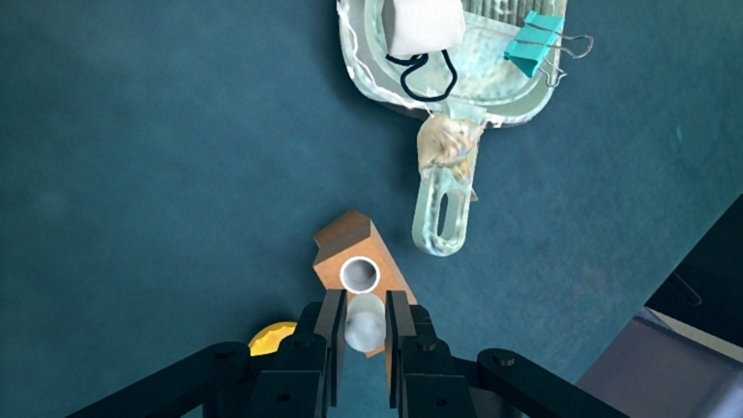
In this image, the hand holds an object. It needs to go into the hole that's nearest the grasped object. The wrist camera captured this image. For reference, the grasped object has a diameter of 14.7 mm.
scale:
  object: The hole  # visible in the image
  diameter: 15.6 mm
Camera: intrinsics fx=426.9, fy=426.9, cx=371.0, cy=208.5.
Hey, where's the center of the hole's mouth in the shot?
(359, 275)
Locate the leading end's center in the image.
(365, 309)
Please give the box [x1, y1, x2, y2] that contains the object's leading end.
[347, 291, 384, 327]
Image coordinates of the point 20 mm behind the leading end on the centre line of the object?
(365, 331)
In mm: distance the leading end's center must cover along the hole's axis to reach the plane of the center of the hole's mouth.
33 mm
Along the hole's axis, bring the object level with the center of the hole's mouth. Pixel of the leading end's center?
(366, 279)
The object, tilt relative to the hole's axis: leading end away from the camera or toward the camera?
away
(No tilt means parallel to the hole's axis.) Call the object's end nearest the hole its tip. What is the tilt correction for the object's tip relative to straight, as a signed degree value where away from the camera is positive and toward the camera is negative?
-3°
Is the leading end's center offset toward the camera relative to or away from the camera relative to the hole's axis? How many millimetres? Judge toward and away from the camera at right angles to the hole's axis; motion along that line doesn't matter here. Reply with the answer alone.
away, 2 mm
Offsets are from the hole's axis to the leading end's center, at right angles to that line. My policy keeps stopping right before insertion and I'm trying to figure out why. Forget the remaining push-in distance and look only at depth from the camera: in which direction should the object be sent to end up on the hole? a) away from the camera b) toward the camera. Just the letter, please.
b
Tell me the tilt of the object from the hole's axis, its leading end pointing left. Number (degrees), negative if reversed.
0
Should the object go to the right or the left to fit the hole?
It should go to the left.
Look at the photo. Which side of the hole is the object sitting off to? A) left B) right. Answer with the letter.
B
